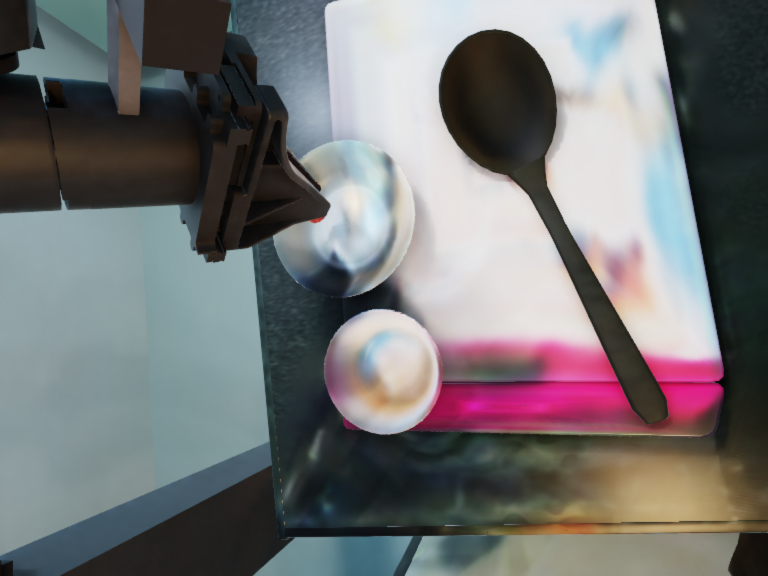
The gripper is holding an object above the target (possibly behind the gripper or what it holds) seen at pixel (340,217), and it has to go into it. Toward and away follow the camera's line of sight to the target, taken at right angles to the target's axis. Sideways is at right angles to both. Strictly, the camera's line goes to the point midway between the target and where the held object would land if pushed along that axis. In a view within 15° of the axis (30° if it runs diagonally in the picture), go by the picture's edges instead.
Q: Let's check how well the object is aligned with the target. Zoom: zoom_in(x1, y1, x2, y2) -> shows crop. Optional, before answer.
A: zoom_in(180, 60, 480, 360)
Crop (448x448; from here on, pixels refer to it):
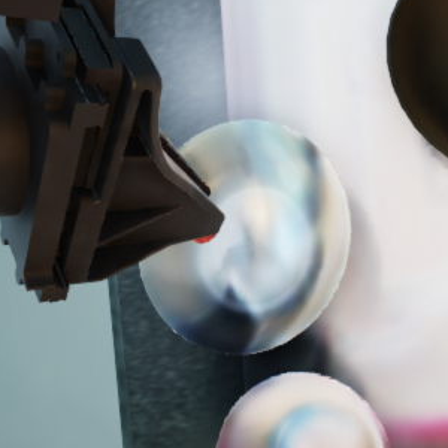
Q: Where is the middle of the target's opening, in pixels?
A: [239, 234]
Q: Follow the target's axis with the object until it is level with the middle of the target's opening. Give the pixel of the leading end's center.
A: [205, 225]
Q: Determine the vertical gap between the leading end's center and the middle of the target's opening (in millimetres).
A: 3.1 mm
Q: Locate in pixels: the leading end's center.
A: [202, 223]
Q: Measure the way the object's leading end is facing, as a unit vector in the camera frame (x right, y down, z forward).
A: [0.27, 0.13, 0.95]
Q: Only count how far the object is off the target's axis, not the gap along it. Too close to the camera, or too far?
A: Too far.
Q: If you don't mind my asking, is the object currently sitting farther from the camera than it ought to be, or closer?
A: farther
